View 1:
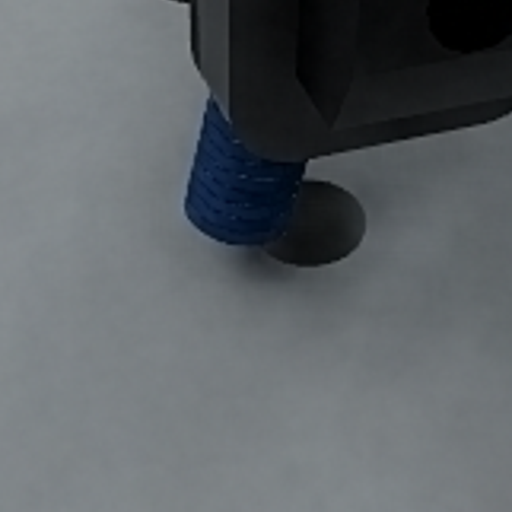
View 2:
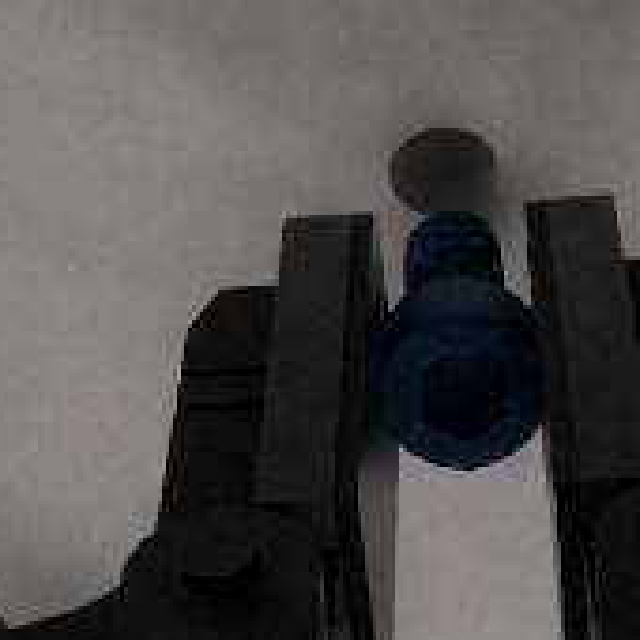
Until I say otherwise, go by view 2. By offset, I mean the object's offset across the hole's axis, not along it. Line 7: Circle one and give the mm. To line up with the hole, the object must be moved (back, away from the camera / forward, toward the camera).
Forward, toward the camera, 6 mm
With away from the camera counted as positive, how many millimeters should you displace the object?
-6 mm
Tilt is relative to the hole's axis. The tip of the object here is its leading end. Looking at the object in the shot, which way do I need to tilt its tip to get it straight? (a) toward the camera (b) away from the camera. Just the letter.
a
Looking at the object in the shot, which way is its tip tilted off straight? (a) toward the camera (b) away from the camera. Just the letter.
b
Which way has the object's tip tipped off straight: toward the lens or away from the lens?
Away from the lens, by 17°.
